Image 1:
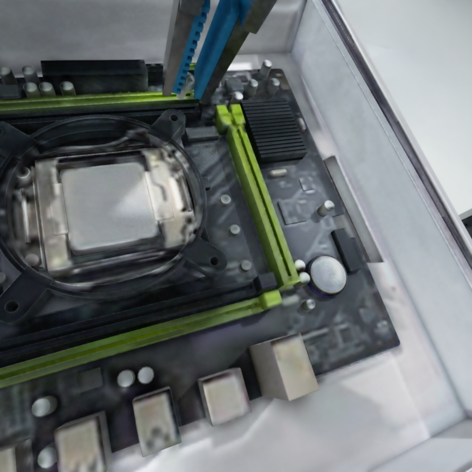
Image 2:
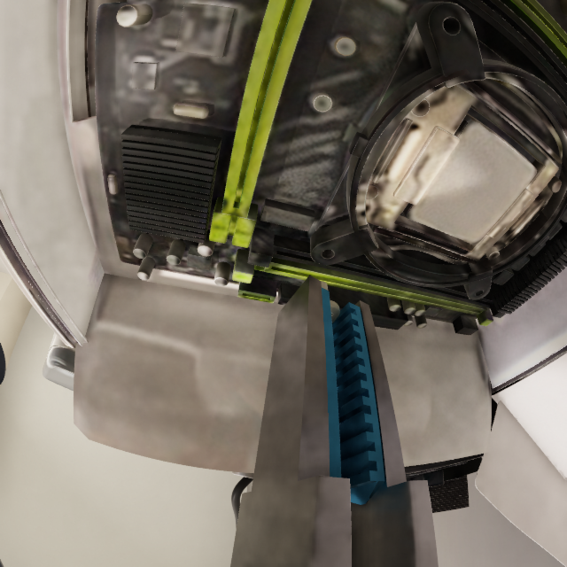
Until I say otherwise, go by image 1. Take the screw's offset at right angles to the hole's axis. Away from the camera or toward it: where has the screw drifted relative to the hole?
Away from it
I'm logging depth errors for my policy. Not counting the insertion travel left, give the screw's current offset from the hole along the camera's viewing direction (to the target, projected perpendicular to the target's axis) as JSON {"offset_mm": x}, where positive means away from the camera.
{"offset_mm": 2.5}
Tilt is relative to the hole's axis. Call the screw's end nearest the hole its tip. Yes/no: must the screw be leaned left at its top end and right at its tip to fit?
yes
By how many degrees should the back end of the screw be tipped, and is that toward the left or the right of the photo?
8.4°, toward the left.
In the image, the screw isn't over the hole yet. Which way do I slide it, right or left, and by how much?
Left, 2.0 mm
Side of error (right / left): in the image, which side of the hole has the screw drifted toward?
Right
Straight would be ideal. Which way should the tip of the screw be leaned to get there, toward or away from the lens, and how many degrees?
Toward the lens, 14.7°
